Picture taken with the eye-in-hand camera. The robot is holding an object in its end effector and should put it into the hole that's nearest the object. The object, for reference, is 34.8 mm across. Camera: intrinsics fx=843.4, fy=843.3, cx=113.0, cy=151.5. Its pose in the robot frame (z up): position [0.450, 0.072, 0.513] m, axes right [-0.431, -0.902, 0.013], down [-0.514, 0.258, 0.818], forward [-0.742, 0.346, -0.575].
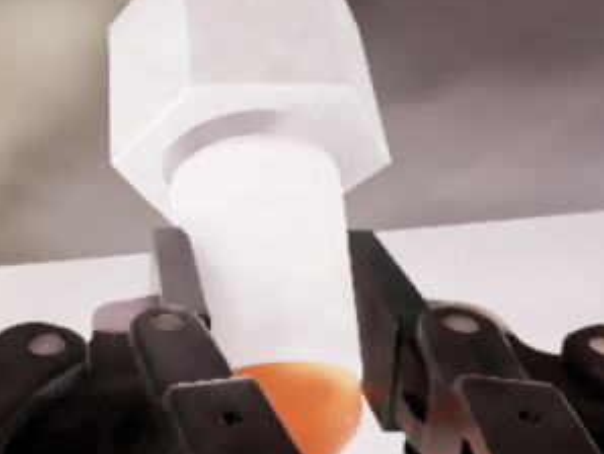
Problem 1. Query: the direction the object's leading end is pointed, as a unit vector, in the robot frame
[0.02, -0.01, -1.00]
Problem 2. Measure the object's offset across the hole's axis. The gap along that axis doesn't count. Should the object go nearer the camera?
No
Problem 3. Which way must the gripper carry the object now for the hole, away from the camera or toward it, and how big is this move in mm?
Away from the camera, 7.0 mm.
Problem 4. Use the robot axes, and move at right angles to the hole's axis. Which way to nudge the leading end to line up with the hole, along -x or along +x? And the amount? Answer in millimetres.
-x, 6.8 mm
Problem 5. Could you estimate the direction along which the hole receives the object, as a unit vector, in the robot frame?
[0.00, 0.00, -1.00]
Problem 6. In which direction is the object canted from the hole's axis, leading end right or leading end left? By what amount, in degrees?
0 deg
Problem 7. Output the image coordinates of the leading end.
(252, 175)
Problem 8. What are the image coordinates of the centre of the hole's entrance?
(251, 164)
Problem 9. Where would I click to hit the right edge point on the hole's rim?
(343, 153)
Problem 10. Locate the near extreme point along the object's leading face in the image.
(246, 130)
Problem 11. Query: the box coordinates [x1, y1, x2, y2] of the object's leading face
[172, 129, 333, 214]
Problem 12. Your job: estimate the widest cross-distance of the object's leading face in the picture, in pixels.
161 px
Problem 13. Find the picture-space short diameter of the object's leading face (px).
84 px
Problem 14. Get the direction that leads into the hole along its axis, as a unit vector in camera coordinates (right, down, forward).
[-0.01, -0.82, 0.58]
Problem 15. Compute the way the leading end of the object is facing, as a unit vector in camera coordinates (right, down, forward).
[-0.01, -0.83, 0.56]
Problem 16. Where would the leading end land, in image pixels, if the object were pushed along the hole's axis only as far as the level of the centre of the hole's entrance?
(248, 146)
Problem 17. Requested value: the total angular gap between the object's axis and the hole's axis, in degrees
1 deg
